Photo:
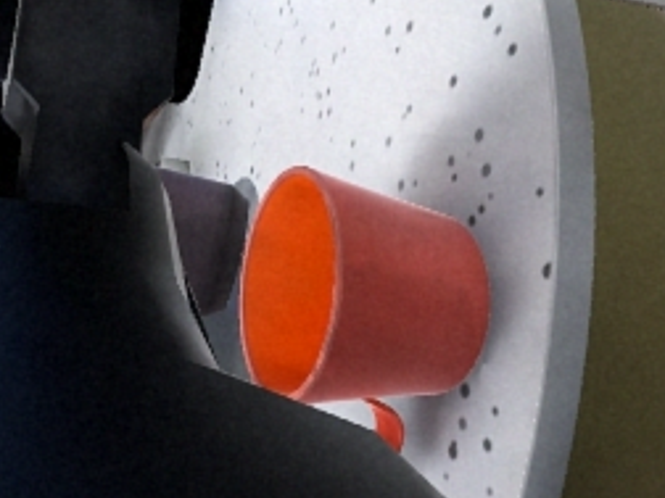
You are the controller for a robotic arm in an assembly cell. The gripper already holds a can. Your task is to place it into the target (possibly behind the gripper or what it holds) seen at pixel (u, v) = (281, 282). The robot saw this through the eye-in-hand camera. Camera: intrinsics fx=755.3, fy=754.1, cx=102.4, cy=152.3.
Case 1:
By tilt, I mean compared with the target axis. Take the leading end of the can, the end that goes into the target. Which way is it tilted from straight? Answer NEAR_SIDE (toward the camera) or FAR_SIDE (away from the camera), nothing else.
NEAR_SIDE

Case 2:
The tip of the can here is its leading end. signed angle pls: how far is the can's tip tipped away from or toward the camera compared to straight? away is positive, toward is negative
-14°

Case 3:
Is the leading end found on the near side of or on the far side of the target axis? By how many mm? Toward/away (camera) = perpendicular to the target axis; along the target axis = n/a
29.1 mm to the near side

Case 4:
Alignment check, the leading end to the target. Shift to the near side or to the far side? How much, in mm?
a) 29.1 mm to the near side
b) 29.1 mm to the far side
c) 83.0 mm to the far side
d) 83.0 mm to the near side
b

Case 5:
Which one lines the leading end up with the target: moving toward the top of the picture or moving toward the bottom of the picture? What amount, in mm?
4.6 mm down

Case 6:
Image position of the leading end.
[235, 255]

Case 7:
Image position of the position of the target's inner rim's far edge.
[243, 275]

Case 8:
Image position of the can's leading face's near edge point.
[242, 253]

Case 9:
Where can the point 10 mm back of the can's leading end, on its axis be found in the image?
[187, 243]

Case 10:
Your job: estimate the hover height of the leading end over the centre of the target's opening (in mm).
22.8

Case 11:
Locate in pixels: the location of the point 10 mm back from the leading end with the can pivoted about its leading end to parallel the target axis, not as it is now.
[188, 248]

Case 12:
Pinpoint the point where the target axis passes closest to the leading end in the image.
[192, 270]

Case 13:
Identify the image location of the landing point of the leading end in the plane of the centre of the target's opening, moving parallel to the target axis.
[339, 269]
